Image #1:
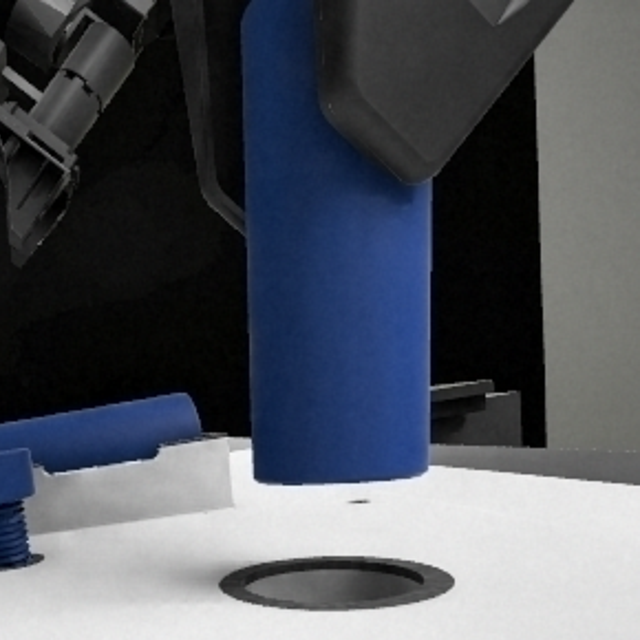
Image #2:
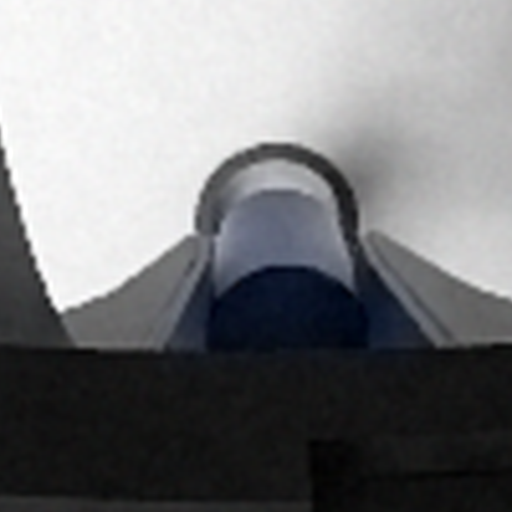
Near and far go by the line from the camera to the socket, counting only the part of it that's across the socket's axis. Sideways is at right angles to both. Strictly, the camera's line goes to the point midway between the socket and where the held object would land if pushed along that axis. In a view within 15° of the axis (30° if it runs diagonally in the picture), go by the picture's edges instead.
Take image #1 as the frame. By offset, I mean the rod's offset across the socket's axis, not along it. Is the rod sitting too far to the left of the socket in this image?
No
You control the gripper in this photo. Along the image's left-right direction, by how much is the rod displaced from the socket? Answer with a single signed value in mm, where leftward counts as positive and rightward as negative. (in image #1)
-1.6 mm
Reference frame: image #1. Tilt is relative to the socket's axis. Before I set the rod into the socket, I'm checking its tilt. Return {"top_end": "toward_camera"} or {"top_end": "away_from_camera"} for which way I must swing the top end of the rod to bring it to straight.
{"top_end": "toward_camera"}
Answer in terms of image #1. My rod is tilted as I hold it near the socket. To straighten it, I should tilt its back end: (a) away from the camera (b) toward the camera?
b
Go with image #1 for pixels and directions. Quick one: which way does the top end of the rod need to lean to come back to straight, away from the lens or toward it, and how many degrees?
Toward the lens, 3°
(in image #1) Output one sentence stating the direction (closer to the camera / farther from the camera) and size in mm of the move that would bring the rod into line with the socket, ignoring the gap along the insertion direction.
Move it 1.8 mm closer to the camera.
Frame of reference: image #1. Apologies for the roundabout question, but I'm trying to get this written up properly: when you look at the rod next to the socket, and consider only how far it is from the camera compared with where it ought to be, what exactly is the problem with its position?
It's too far from the camera
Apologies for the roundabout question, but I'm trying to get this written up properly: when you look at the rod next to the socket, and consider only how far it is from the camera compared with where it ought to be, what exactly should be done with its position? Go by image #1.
Move it closer to the camera
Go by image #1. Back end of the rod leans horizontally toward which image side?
Right
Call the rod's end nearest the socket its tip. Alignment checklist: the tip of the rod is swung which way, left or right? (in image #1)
left
